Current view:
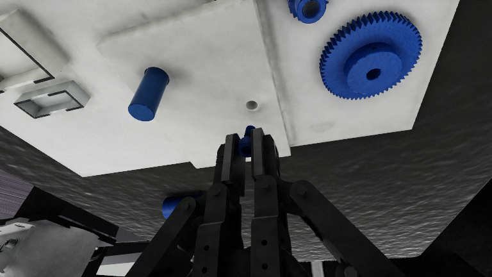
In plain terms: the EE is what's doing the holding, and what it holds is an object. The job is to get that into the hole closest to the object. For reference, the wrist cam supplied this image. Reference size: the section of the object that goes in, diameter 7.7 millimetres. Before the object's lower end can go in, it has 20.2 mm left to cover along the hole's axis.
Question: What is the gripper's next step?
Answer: Swing the object's tail end 6 degrees right and 17 degrees away from the camera, pivoting on its leading end. Move the object 5.4 mm towards the camera. Then guide it straight in.
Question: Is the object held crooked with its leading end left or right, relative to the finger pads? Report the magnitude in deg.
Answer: 1 degree right
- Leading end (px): (251, 129)
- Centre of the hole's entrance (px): (251, 105)
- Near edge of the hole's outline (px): (251, 101)
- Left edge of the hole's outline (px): (245, 105)
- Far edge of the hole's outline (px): (251, 109)
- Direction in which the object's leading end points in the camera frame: [0.13, -0.55, 0.83]
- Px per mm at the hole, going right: 1.3
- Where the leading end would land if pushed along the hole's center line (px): (251, 110)
